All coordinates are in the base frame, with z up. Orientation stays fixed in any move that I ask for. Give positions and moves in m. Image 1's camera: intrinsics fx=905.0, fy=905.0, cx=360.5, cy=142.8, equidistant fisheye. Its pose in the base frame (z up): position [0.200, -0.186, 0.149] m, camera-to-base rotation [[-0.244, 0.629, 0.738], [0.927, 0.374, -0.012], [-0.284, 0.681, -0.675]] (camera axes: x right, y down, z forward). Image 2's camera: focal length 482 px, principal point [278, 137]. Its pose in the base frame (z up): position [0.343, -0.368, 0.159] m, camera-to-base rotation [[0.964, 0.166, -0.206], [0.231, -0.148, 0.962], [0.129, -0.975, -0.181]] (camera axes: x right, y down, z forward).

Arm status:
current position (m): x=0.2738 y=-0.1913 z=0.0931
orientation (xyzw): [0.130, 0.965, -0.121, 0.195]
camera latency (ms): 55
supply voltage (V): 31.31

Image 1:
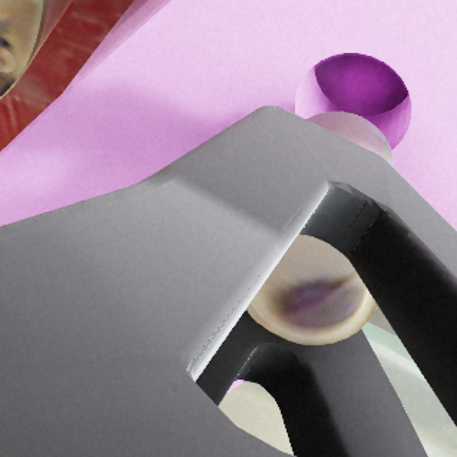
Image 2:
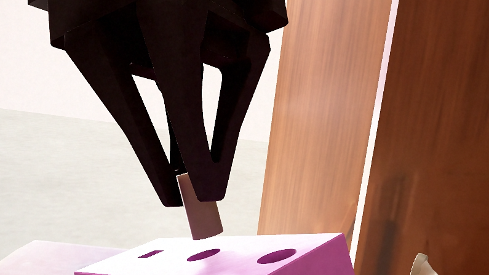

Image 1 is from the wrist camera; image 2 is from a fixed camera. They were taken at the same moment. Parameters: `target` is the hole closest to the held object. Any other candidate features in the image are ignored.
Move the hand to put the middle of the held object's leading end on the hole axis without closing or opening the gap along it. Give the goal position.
x=0.2701 y=-0.1917 z=0.0915
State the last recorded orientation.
[0.130, 0.965, -0.121, 0.195]
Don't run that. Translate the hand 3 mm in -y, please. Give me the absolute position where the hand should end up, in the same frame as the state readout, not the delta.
x=0.2738 y=-0.1943 z=0.0931
